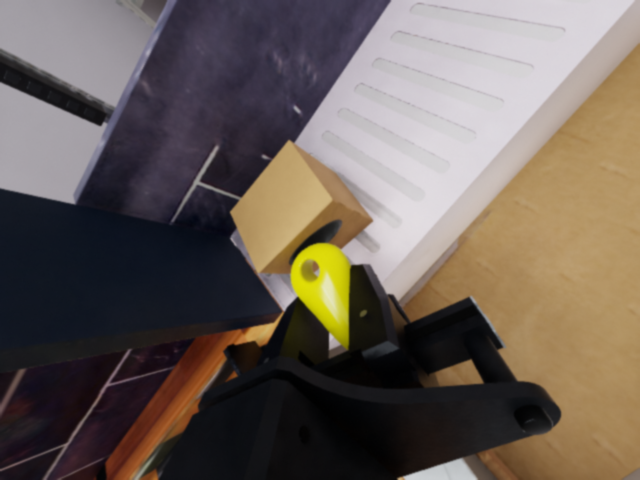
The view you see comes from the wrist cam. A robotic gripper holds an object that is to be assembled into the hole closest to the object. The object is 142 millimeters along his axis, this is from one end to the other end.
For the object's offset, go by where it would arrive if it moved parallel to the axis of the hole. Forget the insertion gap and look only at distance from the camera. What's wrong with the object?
Too close to the camera.
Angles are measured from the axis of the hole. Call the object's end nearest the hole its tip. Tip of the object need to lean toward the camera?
No
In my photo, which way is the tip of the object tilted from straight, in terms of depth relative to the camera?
Toward the camera
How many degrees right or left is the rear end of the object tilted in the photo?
2° right.
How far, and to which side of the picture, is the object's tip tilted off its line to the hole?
2° to the left
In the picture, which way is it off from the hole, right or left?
left
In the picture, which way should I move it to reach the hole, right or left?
right
